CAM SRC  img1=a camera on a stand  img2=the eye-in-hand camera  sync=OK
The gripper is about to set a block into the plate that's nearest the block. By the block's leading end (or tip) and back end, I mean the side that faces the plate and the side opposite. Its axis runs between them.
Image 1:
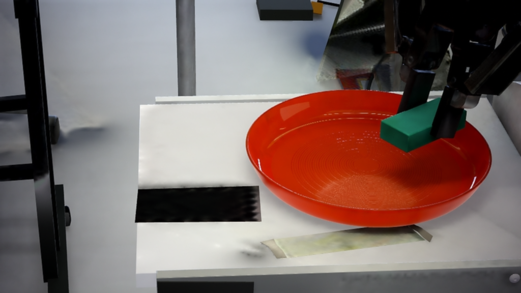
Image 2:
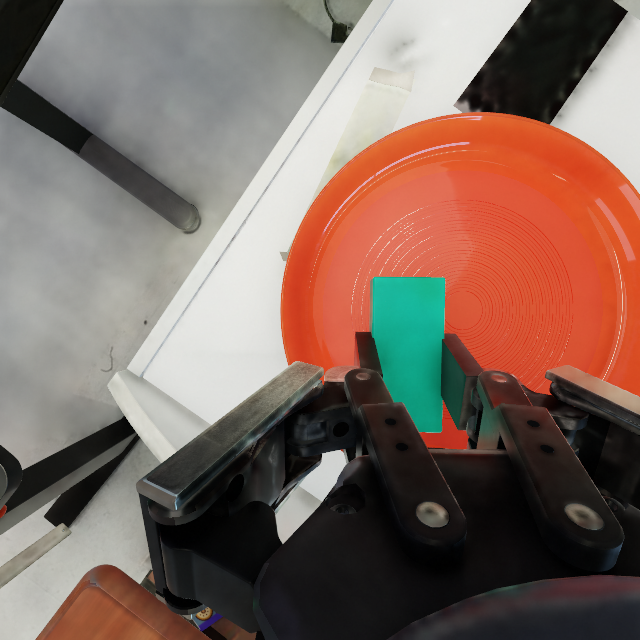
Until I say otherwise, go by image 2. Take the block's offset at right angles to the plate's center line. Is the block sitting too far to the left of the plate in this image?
Yes
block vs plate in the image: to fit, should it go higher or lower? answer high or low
high
